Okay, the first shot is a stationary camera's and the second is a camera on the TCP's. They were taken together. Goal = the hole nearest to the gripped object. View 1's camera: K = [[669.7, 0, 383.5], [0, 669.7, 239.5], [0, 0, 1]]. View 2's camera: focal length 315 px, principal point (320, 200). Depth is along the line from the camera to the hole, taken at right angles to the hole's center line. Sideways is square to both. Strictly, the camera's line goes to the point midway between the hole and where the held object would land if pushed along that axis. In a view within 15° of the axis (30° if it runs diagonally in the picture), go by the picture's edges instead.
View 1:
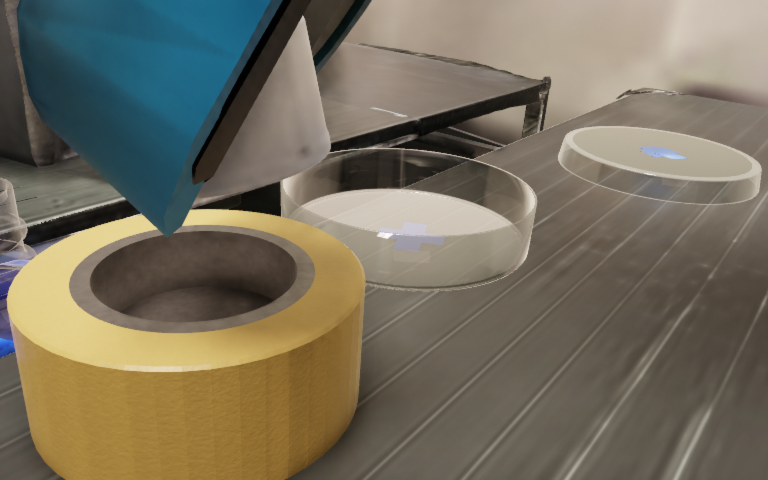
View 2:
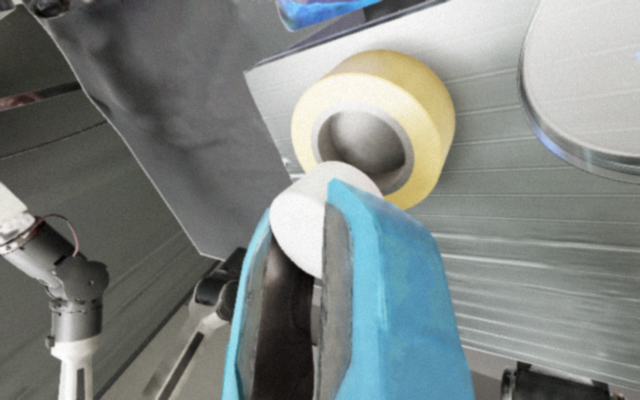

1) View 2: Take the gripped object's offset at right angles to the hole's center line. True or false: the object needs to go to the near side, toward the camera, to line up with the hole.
True
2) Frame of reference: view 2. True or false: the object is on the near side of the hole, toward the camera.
False
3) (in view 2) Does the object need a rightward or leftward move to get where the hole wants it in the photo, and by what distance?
Leftward, 7.3 mm
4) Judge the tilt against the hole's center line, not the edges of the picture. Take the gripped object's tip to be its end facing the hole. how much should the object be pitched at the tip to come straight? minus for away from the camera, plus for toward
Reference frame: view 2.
+2°
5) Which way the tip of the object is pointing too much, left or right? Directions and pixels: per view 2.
It points too much to the right.
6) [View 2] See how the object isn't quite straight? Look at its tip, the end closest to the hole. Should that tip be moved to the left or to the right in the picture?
Left
